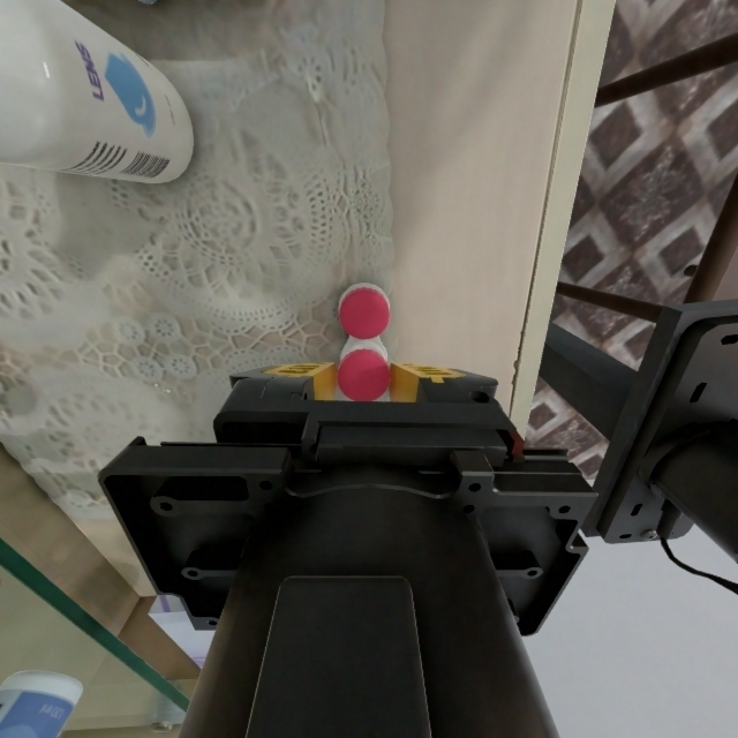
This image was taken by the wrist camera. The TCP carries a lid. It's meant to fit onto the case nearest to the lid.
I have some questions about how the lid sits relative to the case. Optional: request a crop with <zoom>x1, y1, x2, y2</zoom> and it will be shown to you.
<zoom>300, 300, 420, 420</zoom>
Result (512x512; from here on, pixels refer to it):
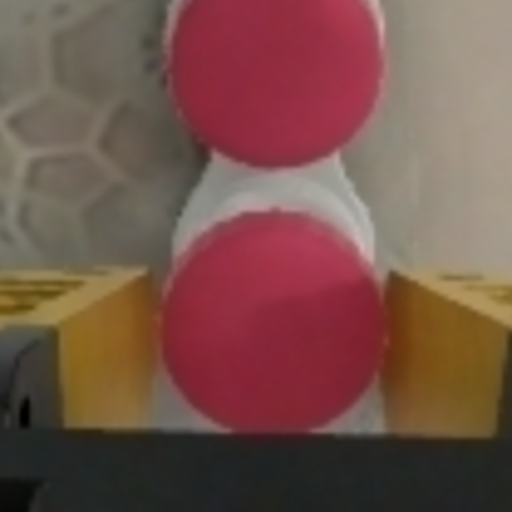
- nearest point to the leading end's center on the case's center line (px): (275, 348)
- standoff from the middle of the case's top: 22 mm
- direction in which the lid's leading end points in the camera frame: [-0.03, -0.35, 0.94]
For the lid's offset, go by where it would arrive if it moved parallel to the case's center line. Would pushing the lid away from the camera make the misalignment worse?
No
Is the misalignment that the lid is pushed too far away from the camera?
No
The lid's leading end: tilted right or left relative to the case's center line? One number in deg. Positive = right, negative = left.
-1
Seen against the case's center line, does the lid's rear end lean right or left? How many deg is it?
1° right
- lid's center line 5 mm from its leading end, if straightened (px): (272, 334)
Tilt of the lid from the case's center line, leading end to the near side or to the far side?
far side
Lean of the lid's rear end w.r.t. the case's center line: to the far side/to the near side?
near side
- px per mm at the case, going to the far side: 6.1
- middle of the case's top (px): (274, 270)
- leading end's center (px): (272, 314)
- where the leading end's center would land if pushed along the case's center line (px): (271, 239)
